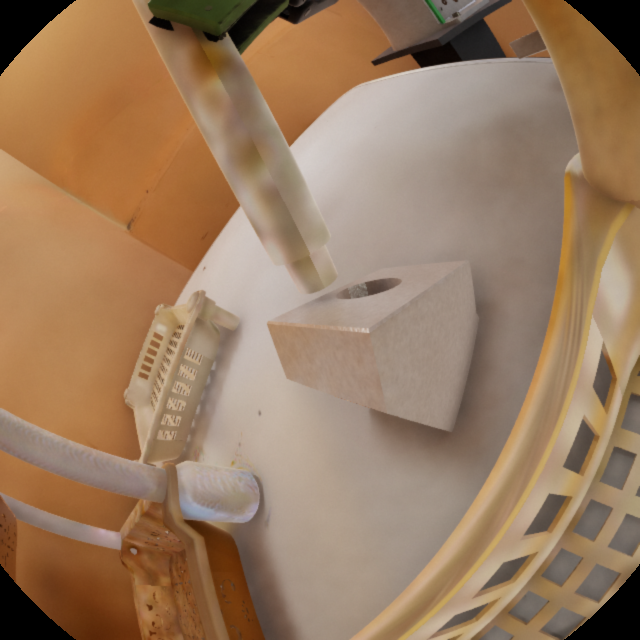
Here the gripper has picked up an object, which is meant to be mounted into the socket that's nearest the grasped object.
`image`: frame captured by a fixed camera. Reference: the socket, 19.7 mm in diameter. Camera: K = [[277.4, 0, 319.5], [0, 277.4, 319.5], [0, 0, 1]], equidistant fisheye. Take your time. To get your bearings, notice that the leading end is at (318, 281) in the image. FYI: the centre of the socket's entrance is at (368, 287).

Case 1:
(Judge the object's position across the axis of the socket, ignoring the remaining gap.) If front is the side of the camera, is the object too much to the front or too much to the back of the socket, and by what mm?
Too much to the back, 6.9 mm.
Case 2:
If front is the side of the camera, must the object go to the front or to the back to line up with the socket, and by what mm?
To the front, 6.9 mm.
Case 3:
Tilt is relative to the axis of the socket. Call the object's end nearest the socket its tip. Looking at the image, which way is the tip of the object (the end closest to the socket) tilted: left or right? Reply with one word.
right
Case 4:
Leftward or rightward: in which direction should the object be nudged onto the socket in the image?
Rightward
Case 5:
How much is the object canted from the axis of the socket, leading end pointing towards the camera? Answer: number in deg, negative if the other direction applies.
-16
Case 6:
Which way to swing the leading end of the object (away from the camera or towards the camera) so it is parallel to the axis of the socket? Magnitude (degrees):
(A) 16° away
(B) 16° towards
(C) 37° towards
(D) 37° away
B
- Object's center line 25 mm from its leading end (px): (281, 209)
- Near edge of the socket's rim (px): (373, 294)
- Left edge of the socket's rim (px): (335, 296)
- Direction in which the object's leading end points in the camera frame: [0.41, 0.77, 0.50]
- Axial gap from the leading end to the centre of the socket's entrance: 4.6 mm
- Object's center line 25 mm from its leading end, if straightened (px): (295, 205)
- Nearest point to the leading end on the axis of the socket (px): (364, 272)
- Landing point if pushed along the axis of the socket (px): (322, 295)
